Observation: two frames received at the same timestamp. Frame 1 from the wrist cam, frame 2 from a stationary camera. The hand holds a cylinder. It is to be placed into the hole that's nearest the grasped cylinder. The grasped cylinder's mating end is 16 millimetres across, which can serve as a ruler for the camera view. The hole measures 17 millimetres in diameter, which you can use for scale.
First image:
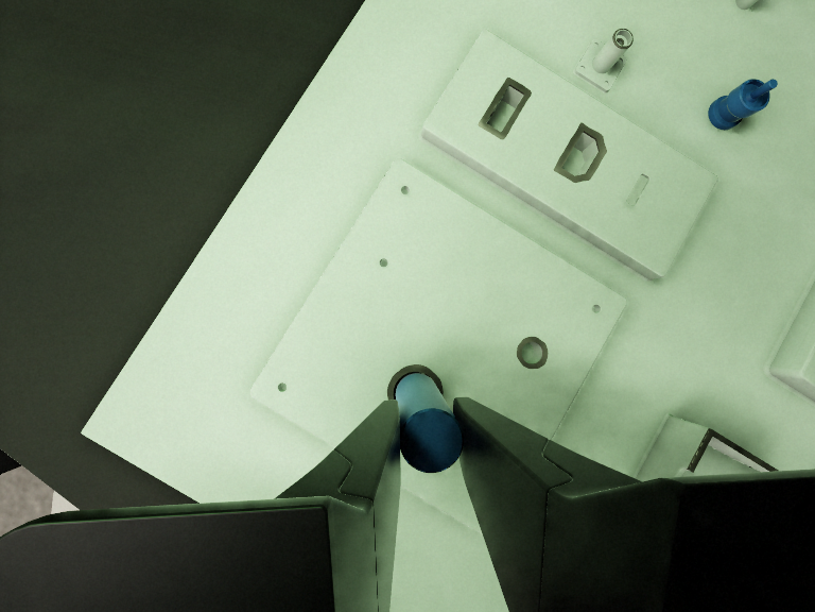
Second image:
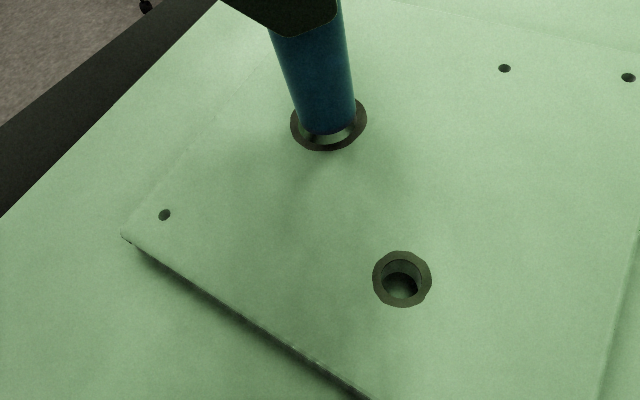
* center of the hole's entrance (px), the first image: (415, 393)
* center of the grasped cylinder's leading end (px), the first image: (416, 394)
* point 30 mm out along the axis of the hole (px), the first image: (422, 412)
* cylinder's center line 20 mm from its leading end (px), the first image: (421, 408)
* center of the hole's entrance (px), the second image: (326, 120)
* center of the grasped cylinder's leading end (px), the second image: (327, 113)
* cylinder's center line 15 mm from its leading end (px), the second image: (317, 71)
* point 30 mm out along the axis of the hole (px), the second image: (308, 27)
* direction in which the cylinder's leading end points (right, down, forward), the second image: [0.18, 0.47, 0.86]
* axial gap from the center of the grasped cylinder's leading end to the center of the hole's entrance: 3.1 mm
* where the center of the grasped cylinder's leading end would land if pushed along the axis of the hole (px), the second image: (328, 120)
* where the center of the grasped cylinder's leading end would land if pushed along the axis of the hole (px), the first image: (416, 392)
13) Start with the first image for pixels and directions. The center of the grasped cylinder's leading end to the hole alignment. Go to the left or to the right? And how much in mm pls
0.3 mm left
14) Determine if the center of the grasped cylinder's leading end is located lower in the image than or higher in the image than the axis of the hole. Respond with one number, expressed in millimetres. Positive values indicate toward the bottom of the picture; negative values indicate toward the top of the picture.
-0.5
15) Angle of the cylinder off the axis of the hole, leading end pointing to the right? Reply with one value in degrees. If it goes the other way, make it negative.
0
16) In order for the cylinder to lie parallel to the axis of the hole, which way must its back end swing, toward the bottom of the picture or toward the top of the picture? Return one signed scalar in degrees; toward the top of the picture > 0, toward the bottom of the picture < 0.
2
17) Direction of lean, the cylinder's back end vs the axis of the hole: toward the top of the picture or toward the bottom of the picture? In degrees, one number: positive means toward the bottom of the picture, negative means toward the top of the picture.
2
